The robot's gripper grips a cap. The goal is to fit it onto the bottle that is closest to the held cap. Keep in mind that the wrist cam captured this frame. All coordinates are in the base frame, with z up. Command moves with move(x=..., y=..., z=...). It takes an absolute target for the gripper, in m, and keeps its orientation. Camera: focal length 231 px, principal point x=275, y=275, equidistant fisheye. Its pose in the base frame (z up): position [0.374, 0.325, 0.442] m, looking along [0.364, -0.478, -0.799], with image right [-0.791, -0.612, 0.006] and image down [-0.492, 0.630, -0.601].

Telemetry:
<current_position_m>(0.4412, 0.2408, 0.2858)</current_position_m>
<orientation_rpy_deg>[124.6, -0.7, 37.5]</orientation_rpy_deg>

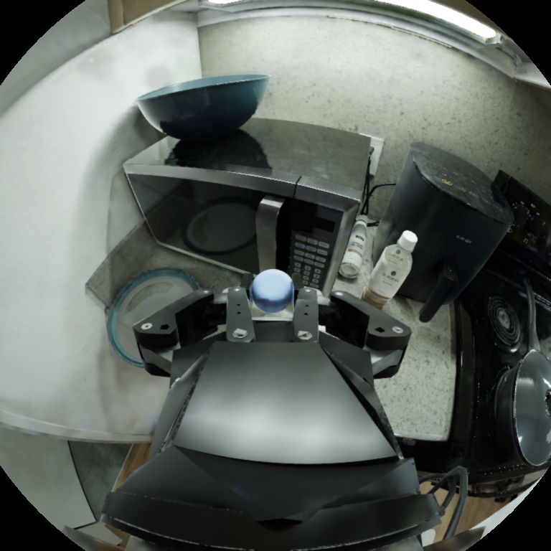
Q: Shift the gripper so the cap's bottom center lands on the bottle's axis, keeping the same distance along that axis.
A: move(x=0.4336, y=0.2505, z=0.2858)

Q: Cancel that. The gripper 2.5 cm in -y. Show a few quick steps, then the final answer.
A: Now at (0.4412, 0.2408, 0.2858)
Move by (0.0000, -0.0250, 0.0000)
x: 0.4412 + 0.0000 = 0.4412
y: 0.2408 - 0.0250 = 0.2158
z: 0.2858 + 0.0000 = 0.2858
=> move(x=0.4412, y=0.2158, z=0.2858)

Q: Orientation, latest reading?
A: [124.6, -0.7, 37.5]
